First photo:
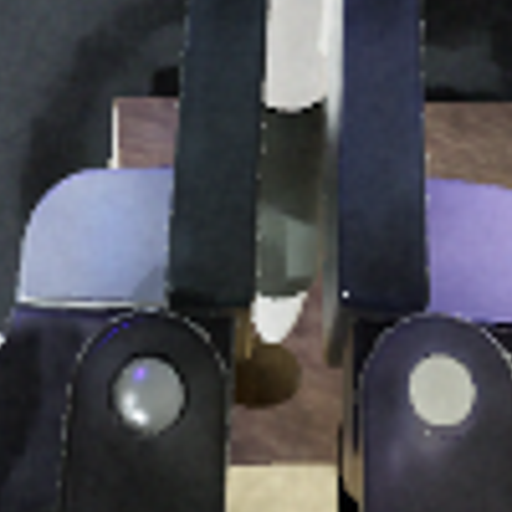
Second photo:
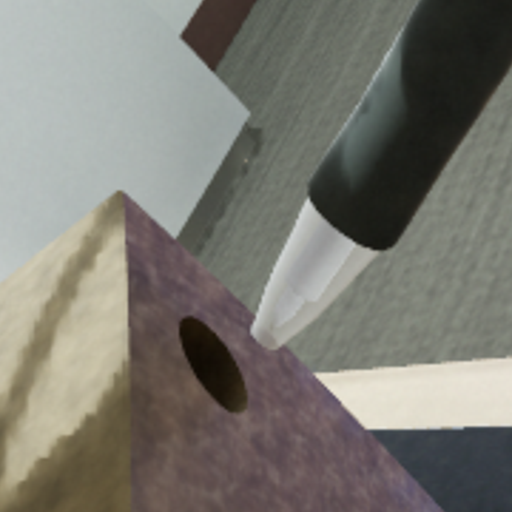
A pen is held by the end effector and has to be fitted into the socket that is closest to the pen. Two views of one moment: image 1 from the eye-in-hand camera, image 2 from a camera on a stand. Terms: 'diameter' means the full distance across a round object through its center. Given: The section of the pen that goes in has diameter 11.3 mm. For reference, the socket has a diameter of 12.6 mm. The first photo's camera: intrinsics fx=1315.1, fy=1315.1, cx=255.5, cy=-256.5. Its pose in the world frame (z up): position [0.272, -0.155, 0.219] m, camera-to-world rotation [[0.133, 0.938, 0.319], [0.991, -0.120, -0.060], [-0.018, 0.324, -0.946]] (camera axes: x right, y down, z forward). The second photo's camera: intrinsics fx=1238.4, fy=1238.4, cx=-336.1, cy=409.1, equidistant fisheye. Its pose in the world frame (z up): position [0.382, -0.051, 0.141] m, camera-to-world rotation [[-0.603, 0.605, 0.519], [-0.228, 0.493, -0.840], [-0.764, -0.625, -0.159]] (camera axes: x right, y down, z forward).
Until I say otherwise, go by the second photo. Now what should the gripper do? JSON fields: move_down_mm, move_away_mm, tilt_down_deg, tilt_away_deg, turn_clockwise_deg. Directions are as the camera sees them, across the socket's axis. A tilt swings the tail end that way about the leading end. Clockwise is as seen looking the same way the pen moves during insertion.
{"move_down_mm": -0.7, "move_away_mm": 1.5, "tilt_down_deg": 19, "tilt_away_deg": 7, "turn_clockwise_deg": 0}
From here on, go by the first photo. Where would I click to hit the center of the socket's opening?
(255, 371)
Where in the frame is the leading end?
(272, 329)
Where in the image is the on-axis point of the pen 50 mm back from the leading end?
(289, 102)
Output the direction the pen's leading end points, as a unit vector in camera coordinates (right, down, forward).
[-0.03, 0.78, 0.62]
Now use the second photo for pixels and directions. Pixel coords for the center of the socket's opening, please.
(214, 364)
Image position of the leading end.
(264, 338)
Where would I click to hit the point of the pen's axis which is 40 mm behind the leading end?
(464, 35)
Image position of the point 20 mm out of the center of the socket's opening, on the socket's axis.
(354, 269)
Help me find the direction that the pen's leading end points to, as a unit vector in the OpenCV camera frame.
[-0.27, 0.69, 0.67]
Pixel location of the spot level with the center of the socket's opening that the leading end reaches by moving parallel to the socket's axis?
(213, 372)
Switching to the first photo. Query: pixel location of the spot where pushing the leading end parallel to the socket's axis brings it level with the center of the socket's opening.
(267, 373)
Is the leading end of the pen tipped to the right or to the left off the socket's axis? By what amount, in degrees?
right, 1°
